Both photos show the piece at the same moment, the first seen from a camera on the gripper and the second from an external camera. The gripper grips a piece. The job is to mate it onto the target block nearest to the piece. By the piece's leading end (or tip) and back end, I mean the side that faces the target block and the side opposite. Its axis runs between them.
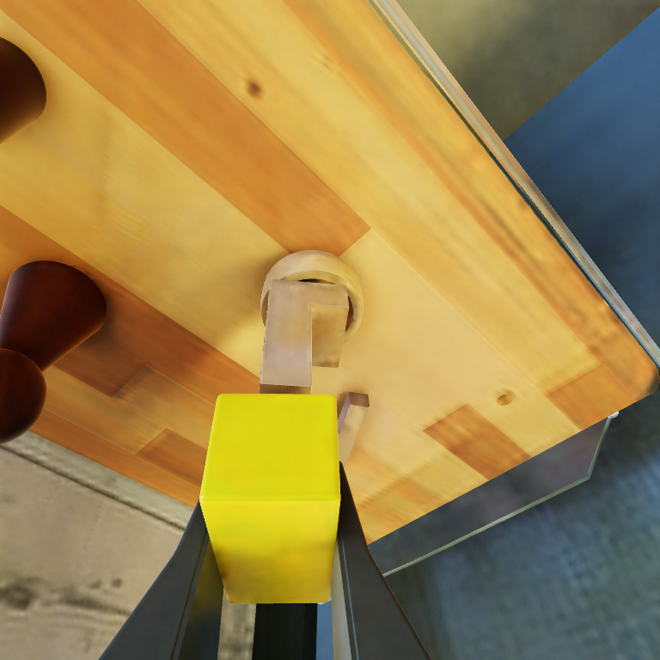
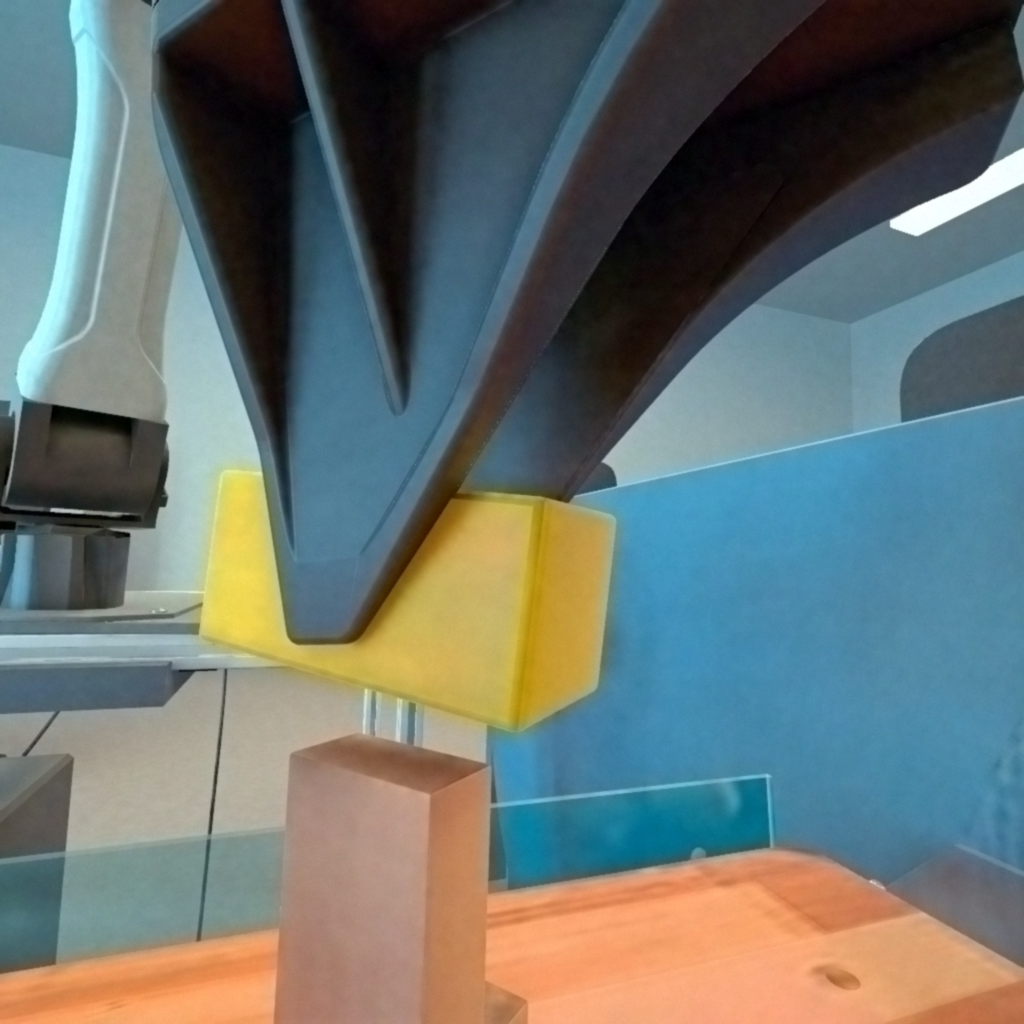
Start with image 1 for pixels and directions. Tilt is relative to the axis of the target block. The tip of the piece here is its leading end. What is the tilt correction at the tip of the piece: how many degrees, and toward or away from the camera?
6.1° away from the camera

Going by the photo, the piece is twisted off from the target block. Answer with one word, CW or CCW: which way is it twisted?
CCW

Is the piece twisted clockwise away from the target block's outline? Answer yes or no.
No
